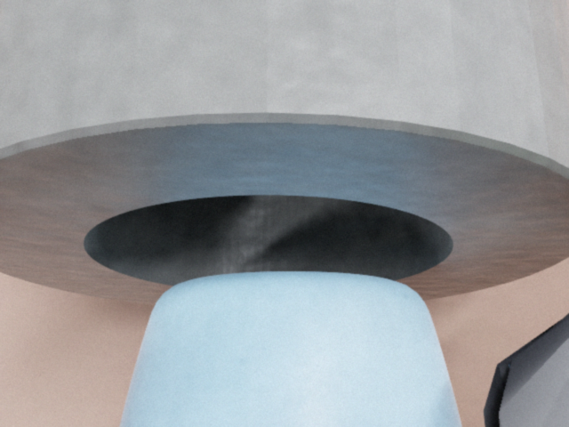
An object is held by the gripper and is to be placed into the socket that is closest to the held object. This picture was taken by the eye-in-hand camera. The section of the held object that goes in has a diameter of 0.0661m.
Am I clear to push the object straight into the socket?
No. Swing the object's tail end 5° to the near side, pivoting on its leading end. Move the object 4.1 mm left and 13.4 mm to the near side. Then push it straight in.
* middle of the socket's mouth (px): (269, 256)
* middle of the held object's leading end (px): (290, 285)
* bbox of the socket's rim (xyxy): [84, 195, 452, 293]
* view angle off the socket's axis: 75°
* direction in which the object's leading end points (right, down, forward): [0.00, -0.97, 0.24]
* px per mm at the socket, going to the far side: 1.4
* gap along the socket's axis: 2.7 mm
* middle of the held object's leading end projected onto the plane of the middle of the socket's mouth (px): (290, 273)
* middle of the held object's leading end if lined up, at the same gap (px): (269, 270)
